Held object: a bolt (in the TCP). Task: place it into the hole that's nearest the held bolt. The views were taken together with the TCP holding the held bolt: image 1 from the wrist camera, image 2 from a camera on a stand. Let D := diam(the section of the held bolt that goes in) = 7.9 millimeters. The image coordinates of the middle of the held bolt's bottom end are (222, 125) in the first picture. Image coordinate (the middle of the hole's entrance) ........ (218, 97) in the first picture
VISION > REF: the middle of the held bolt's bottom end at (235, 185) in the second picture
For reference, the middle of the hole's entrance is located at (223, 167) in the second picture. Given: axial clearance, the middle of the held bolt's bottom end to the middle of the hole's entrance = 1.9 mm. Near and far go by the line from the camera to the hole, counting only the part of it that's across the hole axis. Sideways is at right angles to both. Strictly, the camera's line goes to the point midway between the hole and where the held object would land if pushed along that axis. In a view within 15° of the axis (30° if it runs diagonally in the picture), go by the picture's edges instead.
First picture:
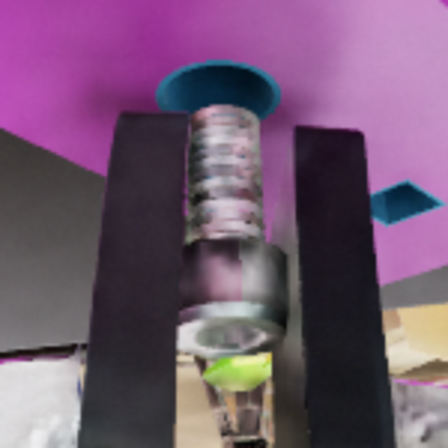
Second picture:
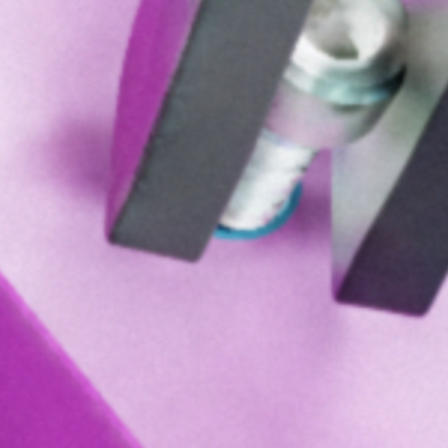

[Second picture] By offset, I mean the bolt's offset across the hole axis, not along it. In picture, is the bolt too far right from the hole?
Yes
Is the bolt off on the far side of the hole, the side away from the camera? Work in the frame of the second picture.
No
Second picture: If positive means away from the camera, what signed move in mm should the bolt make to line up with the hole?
+2.2 mm
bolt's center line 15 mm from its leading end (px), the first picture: (226, 254)
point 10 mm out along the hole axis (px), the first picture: (219, 180)
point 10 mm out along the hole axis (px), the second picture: (263, 102)
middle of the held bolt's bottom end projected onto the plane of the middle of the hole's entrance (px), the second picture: (228, 197)
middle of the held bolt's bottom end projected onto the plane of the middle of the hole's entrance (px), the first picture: (222, 111)
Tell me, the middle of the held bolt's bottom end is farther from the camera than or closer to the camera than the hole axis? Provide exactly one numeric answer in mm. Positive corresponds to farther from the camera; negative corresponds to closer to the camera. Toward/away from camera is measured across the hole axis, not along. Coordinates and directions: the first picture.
+2.7
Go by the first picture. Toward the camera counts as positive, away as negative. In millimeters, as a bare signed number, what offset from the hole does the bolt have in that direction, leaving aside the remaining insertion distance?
-2.7
